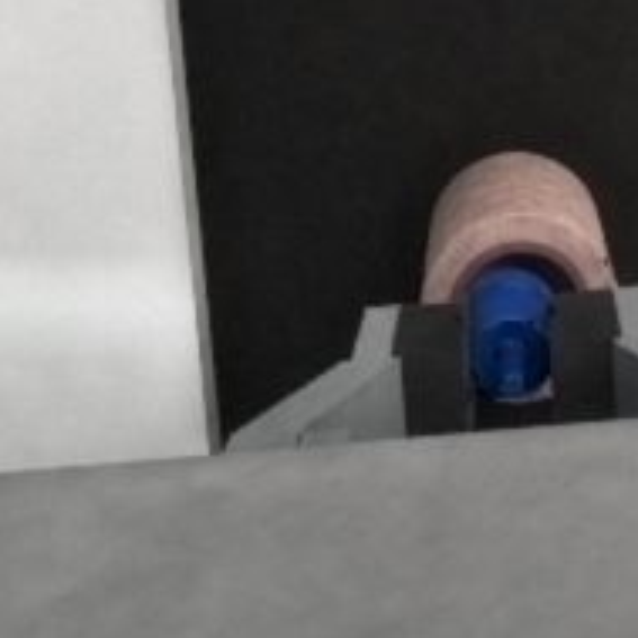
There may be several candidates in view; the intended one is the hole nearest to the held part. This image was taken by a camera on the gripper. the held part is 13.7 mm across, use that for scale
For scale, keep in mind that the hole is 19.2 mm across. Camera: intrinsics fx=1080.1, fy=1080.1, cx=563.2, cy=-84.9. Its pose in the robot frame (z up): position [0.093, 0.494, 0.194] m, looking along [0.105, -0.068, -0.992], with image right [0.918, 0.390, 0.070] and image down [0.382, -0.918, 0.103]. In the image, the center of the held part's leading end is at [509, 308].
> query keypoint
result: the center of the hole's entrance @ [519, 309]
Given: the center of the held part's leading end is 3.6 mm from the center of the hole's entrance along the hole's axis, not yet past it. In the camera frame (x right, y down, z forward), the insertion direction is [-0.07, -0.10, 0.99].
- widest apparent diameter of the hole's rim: 122 px
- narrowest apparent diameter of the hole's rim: 115 px
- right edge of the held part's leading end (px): [553, 305]
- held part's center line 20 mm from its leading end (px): [510, 380]
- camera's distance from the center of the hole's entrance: 18.2 cm
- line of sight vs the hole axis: 26°
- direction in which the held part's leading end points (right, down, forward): [-0.06, -0.13, 0.99]
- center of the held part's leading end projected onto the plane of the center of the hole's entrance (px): [509, 298]
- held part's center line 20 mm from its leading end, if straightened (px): [512, 376]
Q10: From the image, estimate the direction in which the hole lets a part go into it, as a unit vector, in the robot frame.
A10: [0.00, 0.00, -1.00]
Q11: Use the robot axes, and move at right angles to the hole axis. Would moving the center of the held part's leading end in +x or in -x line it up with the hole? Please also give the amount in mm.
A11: +x, 2.3 mm
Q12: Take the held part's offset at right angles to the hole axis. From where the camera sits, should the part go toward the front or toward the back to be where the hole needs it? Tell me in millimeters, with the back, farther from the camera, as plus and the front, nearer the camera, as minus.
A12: +2.1 mm
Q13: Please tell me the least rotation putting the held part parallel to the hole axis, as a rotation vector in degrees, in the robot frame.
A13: [-2, 0, 0]
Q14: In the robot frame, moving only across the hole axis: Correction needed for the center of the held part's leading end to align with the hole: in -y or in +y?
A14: -y
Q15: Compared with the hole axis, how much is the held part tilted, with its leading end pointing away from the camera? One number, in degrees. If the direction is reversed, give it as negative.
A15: -1
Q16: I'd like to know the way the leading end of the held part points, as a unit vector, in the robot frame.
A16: [0.00, 0.03, -1.00]
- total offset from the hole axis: 2.6 mm
